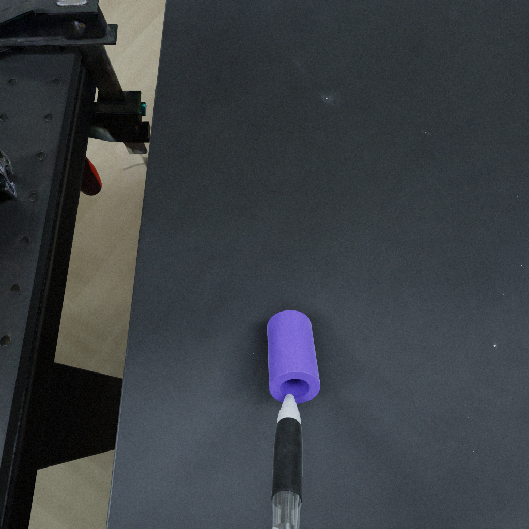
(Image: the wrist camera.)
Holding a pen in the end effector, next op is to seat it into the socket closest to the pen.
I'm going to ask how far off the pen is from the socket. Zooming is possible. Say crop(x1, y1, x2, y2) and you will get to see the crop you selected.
crop(220, 350, 340, 470)
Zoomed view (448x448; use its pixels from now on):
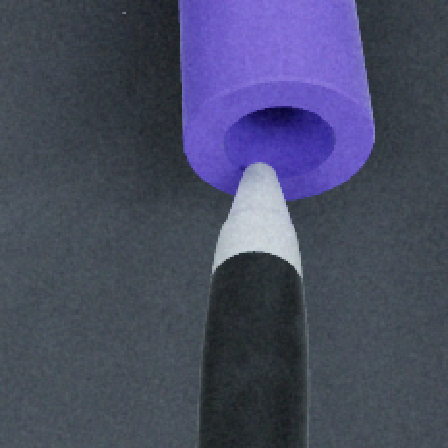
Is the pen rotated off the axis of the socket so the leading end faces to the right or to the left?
Right
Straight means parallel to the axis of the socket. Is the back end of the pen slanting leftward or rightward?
It slants leftward.
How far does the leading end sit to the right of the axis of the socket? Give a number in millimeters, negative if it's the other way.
-2.6
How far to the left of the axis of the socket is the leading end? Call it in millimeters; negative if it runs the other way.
+2.6
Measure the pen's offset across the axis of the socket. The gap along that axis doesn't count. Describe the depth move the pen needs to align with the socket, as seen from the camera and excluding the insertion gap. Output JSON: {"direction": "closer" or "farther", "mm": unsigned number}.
{"direction": "closer", "mm": 4.0}
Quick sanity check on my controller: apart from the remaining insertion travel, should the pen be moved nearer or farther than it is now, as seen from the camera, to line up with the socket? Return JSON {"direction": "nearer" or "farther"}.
{"direction": "nearer"}
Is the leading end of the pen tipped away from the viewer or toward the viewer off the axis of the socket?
Away
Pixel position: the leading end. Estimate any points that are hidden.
(260, 173)
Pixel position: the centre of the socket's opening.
(279, 143)
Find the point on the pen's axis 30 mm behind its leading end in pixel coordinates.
(254, 366)
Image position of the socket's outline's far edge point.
(281, 178)
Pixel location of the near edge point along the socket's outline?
(276, 106)
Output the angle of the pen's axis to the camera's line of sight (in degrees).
41.2°
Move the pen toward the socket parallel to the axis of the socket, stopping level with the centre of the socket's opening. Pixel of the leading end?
(259, 164)
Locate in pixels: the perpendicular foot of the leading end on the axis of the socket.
(280, 152)
